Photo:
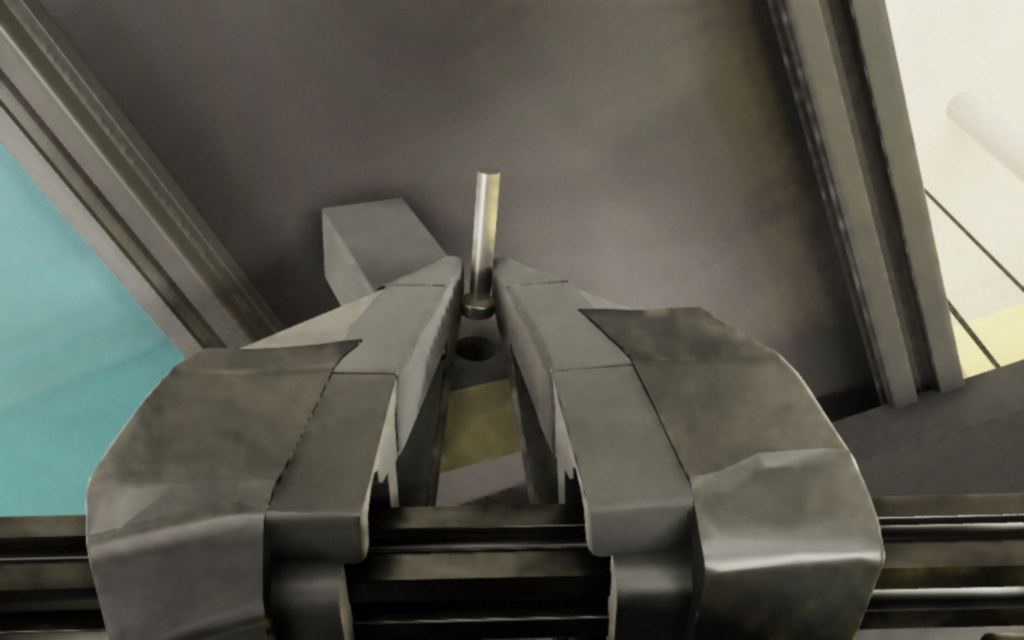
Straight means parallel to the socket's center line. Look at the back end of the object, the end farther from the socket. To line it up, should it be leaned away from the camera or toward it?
Toward it
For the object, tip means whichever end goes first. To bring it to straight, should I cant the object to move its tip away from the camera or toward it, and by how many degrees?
Tip away from the camera, 5°
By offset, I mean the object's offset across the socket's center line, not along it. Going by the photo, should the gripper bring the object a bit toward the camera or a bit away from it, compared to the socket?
A bit away from the camera, 2.7 mm.
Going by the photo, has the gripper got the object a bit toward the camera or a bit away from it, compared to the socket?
A bit toward the camera, 2.7 mm.
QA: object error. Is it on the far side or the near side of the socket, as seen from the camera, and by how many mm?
Near side, 2.7 mm
